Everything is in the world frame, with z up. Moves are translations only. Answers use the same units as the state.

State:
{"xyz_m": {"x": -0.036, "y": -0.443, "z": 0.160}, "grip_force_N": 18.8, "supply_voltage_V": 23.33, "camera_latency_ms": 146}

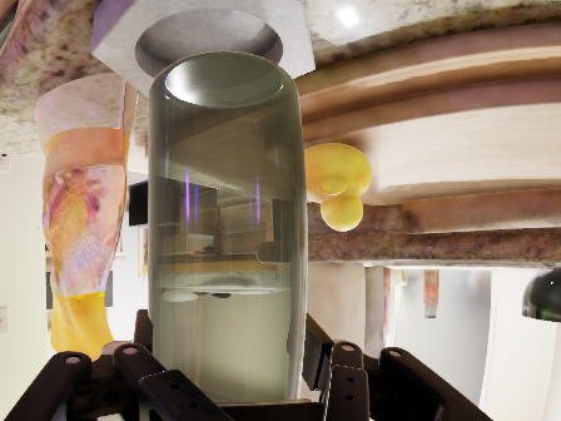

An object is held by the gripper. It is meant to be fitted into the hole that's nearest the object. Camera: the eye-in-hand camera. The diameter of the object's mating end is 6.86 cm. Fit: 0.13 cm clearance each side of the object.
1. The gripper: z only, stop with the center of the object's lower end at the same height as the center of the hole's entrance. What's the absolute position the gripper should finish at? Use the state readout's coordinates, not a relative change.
{"x": -0.036, "y": -0.443, "z": 0.143}
